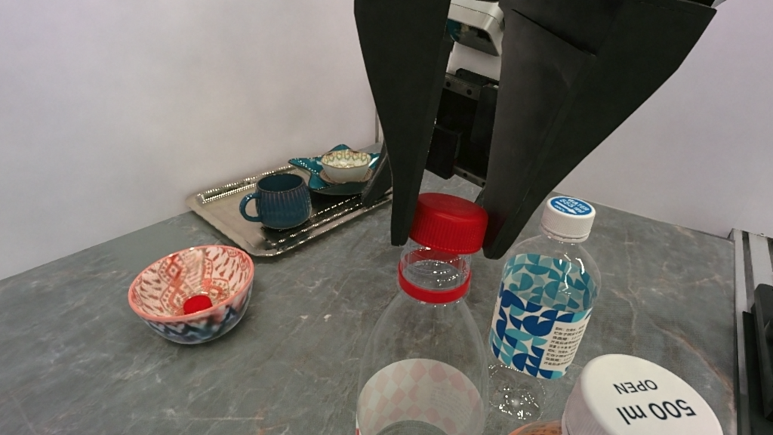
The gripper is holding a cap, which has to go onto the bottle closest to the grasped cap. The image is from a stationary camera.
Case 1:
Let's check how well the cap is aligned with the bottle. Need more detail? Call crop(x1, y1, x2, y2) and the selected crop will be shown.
crop(400, 170, 540, 310)
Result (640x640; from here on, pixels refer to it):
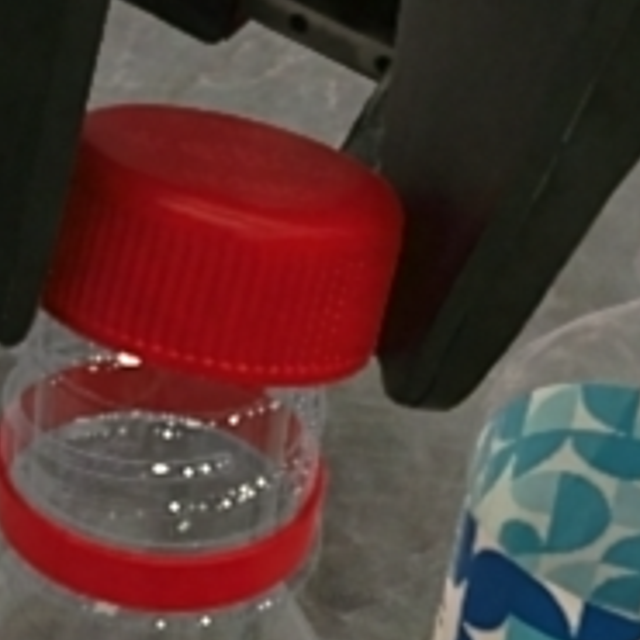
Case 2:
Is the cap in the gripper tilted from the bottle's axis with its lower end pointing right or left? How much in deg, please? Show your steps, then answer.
Lower end at (194, 304)
10 mm back along its center line: (223, 187)
If it were straight, that would be at (206, 194)
The difference has a component of 16.8 px right
At about 13.1 px/mm, that's 16.8 / 13.1 = 1.3 mm
Its upper end leans asin(1.3 / 10) = 7° that way, so its lower end points left
Answer: left, 7°
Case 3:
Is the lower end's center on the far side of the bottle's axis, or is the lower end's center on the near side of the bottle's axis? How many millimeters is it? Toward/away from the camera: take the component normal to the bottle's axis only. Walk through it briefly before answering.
Lower end at (194, 304), bottle at (168, 335)
Gap along the axis ≈ 4.1 mm
Pushed straight on, it lands at (189, 346)
Its miss has a component of 8.2 px to the near side
Scale that way ≈ 6.78 px/mm
Offset = 8.2 / 6.78 = 1.2 mm
Answer: near side, 1.2 mm
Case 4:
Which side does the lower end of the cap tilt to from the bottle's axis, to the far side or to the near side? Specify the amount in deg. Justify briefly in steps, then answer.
If it were straight, the cap would be seen about 58° from end-on
It's seen about 69° from end-on
Its upper end leans 69 - 58 = 11° to the far side, so its lower end points to the near side
Answer: near side, 11°
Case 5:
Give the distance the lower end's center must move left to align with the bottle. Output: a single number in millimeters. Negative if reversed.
1.8
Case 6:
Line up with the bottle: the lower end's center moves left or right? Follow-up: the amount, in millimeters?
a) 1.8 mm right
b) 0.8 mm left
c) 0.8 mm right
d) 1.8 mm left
d
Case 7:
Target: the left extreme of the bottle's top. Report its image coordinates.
(19, 319)
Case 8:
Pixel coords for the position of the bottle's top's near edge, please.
(158, 424)
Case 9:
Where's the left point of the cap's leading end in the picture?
(19, 263)
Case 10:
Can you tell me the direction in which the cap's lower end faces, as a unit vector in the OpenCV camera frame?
[-0.17, 0.92, 0.35]
